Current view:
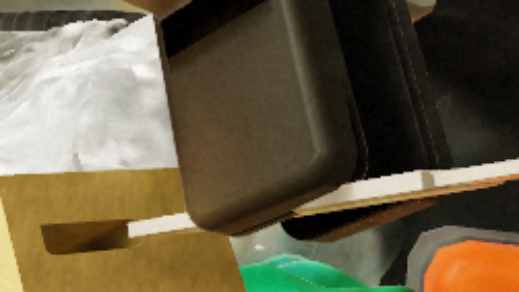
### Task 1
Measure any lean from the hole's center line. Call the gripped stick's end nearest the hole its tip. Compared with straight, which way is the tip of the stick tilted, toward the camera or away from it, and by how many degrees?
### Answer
Away from the camera, 5°
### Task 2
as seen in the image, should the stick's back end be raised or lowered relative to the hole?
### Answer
it should be raised.
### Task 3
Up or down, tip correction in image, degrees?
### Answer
Down 10°
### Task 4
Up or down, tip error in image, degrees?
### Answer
Up 10°
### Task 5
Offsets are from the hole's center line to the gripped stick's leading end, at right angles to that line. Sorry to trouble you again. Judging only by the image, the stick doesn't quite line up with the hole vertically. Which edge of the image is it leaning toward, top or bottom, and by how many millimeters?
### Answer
Bottom, 3.3 mm
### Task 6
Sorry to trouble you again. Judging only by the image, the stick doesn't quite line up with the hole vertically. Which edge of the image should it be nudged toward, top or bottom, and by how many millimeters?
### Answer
Top, 3.3 mm
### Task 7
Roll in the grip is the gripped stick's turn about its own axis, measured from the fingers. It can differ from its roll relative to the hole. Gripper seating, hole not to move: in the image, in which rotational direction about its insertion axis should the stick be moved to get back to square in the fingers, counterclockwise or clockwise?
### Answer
Clockwise
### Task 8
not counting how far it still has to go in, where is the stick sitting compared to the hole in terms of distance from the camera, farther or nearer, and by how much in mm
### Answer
farther, 7.8 mm
